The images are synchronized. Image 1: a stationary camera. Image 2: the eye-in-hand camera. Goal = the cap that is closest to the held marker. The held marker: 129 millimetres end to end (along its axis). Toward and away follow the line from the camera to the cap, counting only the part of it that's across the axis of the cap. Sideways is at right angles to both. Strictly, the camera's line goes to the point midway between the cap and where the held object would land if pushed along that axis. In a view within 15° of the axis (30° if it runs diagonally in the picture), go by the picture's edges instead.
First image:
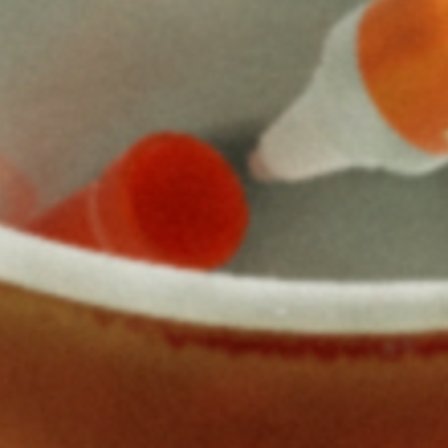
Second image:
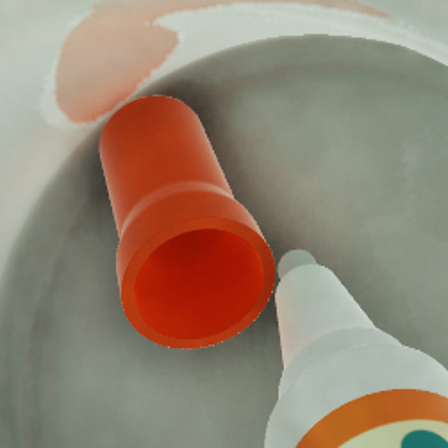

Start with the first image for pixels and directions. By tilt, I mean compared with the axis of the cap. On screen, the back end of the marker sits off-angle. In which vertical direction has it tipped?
Up
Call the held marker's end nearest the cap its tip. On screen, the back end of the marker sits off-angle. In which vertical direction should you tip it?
Down
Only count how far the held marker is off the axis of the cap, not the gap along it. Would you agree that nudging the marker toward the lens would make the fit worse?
No
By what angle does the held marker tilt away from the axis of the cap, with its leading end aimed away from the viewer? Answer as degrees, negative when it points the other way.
1
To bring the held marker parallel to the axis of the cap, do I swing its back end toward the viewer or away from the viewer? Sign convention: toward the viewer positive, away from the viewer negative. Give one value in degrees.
-1
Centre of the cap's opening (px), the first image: [185, 201]
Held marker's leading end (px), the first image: [259, 168]
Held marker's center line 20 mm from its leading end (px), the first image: [364, 108]
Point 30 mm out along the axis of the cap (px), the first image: [358, 121]
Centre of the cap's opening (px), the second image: [199, 284]
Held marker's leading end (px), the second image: [294, 261]
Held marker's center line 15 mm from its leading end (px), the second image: [333, 356]
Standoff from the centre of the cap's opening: 2.1 mm
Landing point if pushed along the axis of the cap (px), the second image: [288, 249]
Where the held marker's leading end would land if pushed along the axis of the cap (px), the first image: [248, 172]
